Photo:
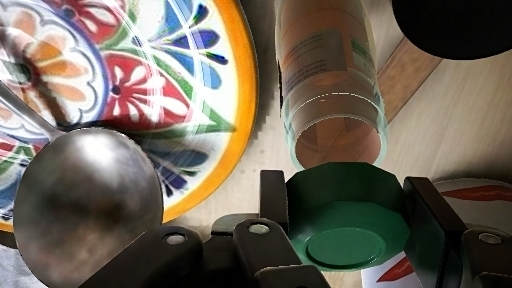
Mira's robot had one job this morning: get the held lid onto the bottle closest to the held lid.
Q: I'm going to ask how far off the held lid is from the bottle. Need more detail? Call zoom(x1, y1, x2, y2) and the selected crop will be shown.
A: zoom(240, 28, 500, 288)
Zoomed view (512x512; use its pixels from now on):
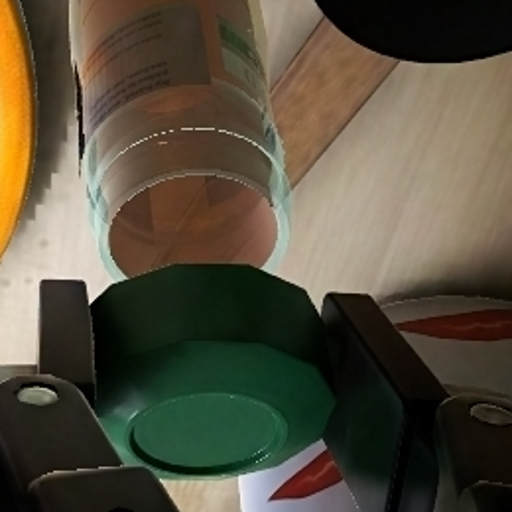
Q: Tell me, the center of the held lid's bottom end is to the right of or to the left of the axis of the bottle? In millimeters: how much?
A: Left, 1.8 mm
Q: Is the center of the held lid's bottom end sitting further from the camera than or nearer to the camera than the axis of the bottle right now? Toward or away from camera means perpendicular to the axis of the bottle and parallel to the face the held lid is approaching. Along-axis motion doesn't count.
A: Nearer
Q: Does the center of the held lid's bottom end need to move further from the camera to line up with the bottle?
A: Yes
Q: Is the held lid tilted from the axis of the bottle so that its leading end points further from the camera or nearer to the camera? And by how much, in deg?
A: Nearer, 5°
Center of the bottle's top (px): (193, 242)
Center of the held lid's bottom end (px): (194, 342)
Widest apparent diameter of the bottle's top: 196 px
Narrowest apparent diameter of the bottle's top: 140 px
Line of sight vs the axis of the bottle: 43°
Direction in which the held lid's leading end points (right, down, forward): [0.02, -0.74, 0.67]
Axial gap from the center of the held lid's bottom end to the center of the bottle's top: 25.2 mm
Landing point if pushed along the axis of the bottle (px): (182, 236)
